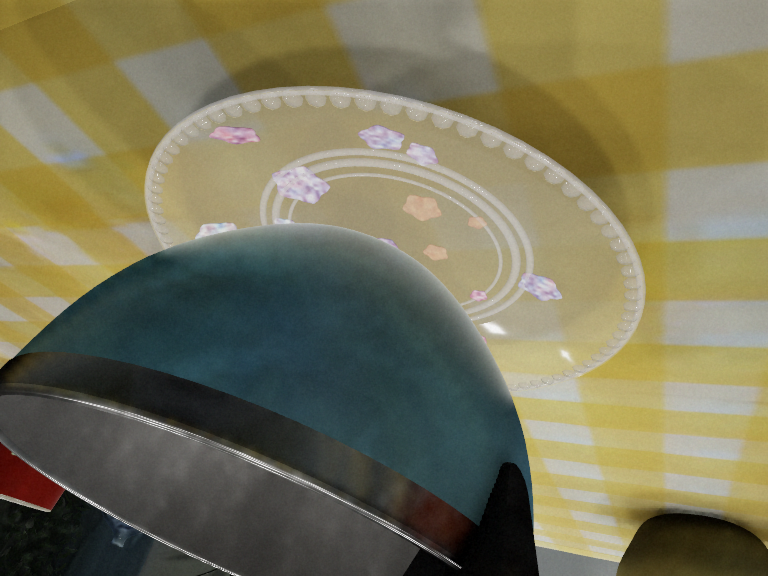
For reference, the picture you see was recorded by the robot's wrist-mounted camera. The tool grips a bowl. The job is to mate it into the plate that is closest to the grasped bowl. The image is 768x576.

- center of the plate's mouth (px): [380, 291]
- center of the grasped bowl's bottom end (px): [352, 308]
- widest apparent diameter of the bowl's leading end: 239 px
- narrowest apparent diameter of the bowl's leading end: 132 px
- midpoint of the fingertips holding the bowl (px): [504, 459]
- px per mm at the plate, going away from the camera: 1.7
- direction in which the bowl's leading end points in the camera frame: [0.32, -0.74, 0.59]
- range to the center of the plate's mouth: 16.7 cm
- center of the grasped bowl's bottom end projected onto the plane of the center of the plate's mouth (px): [359, 287]
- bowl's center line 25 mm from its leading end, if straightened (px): [327, 386]
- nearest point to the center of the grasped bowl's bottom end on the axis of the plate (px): [374, 312]
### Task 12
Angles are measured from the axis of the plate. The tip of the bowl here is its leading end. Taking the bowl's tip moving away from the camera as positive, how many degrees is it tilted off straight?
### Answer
6°
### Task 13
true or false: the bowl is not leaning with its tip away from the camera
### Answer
false
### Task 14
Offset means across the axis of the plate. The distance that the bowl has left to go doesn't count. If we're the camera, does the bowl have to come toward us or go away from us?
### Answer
toward us
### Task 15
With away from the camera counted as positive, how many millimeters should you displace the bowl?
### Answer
-1 mm
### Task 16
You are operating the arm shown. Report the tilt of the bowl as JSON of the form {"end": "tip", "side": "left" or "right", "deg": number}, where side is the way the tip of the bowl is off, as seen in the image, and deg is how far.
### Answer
{"end": "tip", "side": "right", "deg": 6}
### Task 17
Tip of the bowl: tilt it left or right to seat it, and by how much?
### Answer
Left by 6°
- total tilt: 8°
